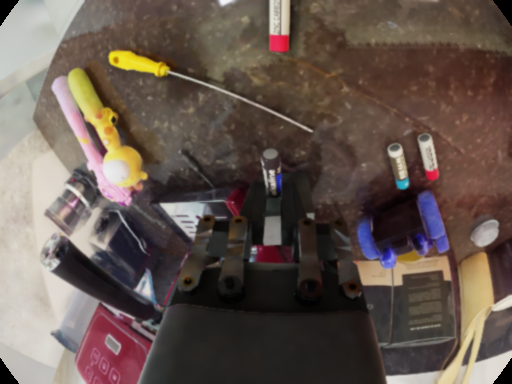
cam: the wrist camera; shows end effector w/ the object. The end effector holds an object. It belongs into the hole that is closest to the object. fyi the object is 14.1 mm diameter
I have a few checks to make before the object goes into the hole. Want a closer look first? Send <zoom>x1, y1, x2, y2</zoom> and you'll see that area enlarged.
<zoom>230, 130, 330, 230</zoom>
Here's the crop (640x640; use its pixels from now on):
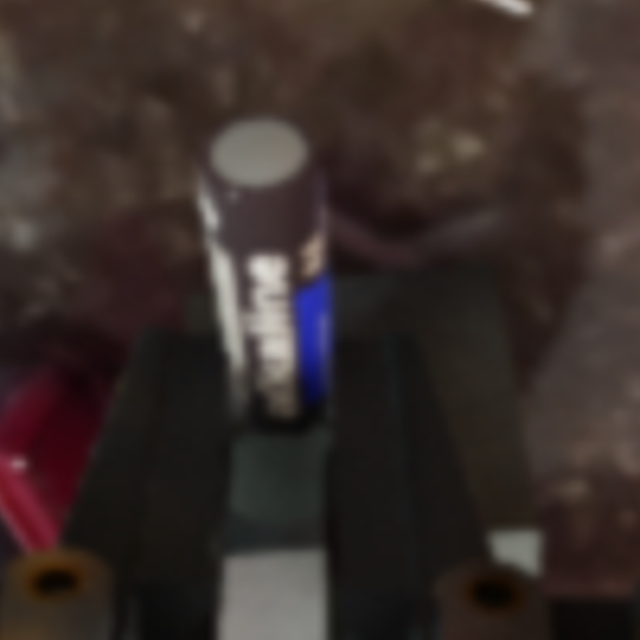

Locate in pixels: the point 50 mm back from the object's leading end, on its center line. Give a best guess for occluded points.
(257, 152)

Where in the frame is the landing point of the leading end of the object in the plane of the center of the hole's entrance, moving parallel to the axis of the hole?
(294, 452)

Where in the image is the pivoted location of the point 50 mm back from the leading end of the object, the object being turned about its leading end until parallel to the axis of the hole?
(226, 105)

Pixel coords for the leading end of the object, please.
(285, 403)

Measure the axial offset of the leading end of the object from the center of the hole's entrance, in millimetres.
10 mm

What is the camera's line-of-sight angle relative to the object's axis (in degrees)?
34°

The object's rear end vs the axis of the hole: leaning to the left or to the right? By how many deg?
right, 3°

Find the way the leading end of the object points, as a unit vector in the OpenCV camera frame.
[0.13, 0.57, 0.81]

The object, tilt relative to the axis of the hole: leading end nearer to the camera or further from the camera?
further

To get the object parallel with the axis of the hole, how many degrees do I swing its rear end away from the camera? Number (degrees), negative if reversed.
11

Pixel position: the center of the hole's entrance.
(284, 470)

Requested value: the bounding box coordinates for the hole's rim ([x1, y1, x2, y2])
[217, 421, 351, 522]

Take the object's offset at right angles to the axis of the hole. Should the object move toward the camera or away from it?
toward

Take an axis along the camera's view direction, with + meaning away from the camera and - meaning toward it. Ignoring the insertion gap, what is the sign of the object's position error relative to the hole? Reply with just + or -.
+

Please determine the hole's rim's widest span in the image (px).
135 px

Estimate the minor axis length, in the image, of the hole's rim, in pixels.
99 px

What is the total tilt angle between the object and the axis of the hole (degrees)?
11°
